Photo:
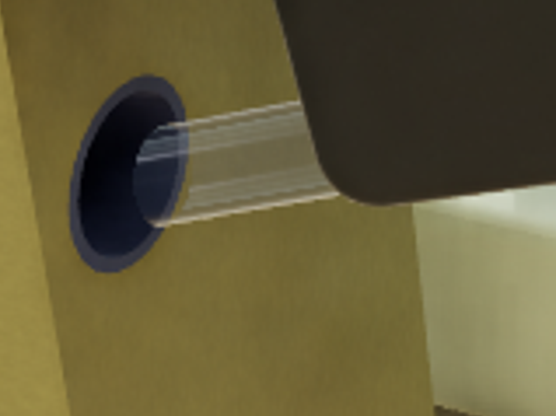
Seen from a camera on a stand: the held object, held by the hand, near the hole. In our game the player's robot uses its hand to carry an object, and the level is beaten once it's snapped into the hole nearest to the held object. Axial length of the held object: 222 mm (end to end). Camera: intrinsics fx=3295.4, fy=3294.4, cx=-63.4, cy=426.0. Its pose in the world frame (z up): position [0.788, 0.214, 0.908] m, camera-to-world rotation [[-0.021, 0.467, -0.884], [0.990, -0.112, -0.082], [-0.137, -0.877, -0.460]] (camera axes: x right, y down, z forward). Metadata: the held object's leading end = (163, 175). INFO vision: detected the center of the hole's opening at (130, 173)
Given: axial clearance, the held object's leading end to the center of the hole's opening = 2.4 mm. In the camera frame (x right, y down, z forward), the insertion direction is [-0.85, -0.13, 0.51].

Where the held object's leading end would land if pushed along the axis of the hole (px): (131, 171)
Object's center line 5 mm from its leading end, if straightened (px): (231, 182)

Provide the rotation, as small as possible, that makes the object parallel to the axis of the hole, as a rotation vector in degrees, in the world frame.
[-11, 6, -6]

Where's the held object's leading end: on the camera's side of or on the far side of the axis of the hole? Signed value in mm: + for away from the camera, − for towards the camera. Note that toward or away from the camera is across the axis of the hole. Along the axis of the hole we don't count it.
0

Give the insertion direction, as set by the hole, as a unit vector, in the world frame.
[-0.49, -0.87, 0.00]

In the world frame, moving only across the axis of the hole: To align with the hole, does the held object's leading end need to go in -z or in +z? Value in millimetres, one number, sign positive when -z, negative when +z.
0
